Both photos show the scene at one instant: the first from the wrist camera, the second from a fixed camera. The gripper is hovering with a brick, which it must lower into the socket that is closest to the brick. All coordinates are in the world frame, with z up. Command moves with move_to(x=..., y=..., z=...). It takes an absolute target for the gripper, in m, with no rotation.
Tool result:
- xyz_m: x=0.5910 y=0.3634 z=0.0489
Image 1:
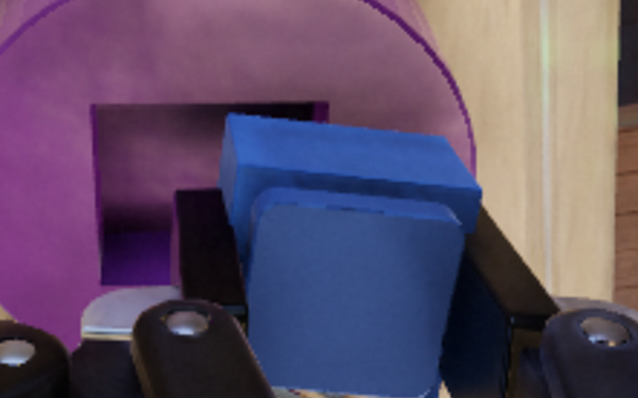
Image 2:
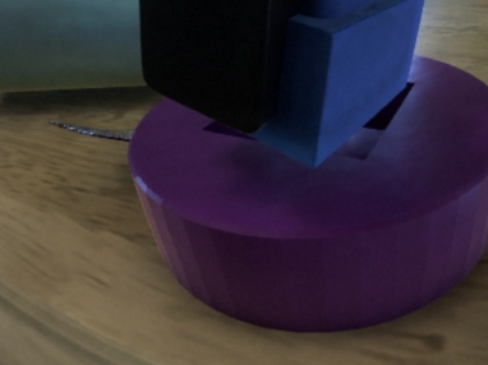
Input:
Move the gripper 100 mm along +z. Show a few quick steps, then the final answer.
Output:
Now at x=0.5910 y=0.3634 z=0.0489
Move by x=0.0000 y=0.0000 z=0.1000
x: 0.5910 + 0.0000 = 0.5910
y: 0.3634 + 0.0000 = 0.3634
z: 0.0489 + 0.1000 = 0.1489
Final answer: move_to(x=0.5910, y=0.3634, z=0.1489)
